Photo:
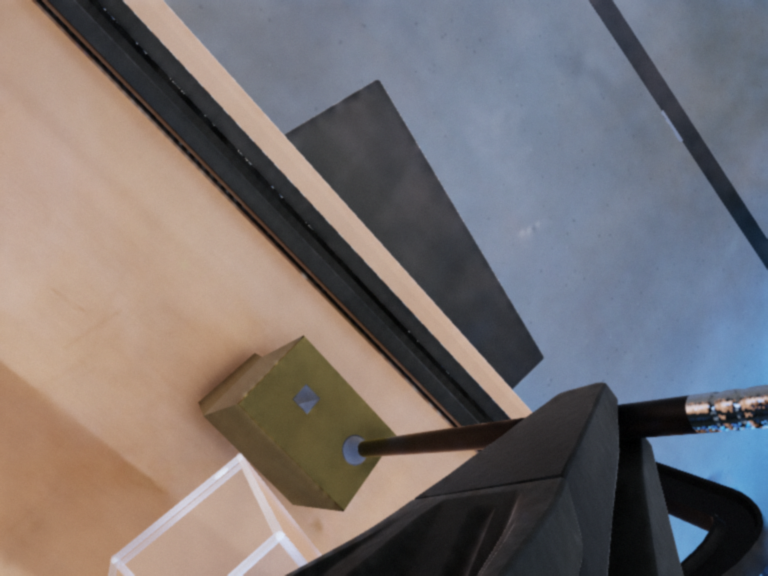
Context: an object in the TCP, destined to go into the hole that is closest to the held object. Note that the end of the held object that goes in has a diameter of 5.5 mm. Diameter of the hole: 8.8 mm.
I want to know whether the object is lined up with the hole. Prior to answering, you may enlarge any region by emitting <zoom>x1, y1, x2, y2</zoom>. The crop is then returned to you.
<zoom>310, 390, 420, 500</zoom>
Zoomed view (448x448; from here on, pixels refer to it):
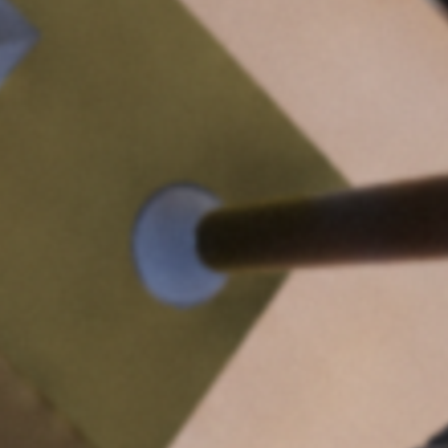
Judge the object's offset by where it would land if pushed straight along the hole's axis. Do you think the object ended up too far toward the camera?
Yes
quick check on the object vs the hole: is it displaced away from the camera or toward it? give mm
toward the camera, 2 mm
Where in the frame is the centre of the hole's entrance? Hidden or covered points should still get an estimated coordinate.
(184, 244)
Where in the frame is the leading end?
(214, 241)
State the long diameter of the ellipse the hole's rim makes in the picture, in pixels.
115
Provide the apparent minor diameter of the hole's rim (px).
96
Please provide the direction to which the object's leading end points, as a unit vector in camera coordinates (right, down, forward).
[-0.53, 0.30, 0.79]
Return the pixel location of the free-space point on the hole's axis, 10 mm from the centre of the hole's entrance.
(247, 240)
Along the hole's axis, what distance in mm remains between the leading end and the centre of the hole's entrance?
8 mm
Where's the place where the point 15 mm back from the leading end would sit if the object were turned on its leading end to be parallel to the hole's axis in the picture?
(317, 234)
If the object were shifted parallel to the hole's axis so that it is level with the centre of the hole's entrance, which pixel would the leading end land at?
(165, 244)
